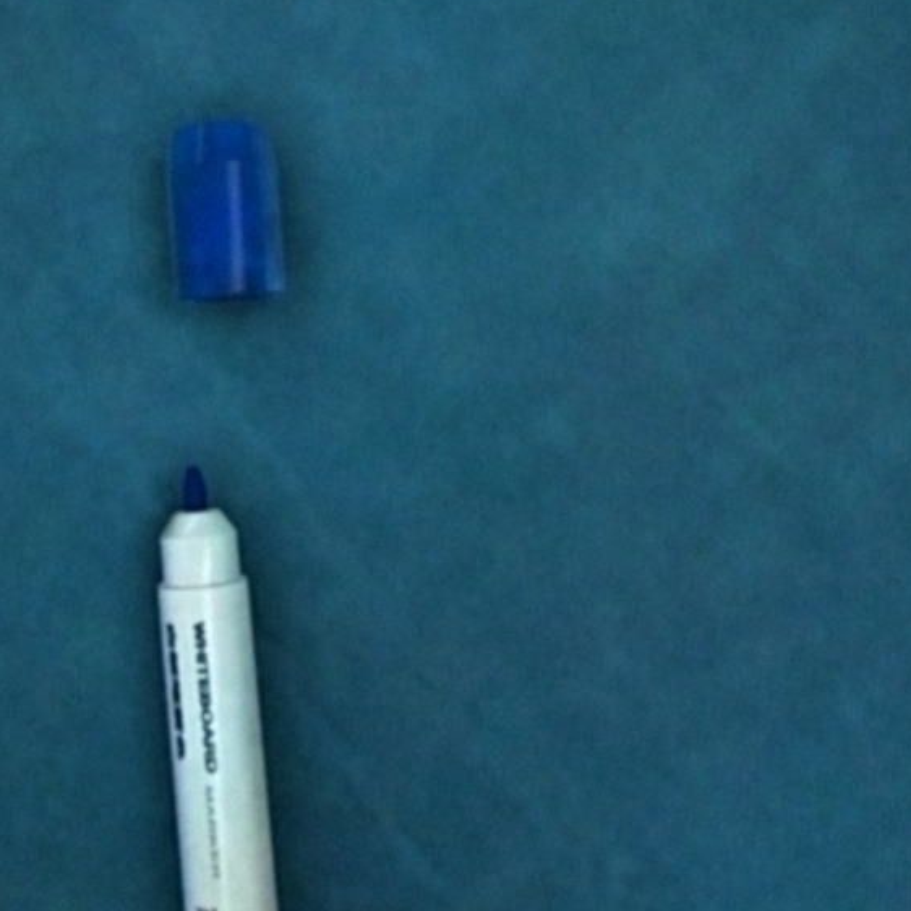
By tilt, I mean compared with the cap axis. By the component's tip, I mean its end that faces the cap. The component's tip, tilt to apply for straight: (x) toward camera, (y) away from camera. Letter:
x
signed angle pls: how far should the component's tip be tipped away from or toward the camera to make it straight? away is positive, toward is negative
-6°
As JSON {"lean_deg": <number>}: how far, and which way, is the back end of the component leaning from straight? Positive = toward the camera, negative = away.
{"lean_deg": 6}
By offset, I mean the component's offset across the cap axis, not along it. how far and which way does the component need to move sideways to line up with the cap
9 mm right
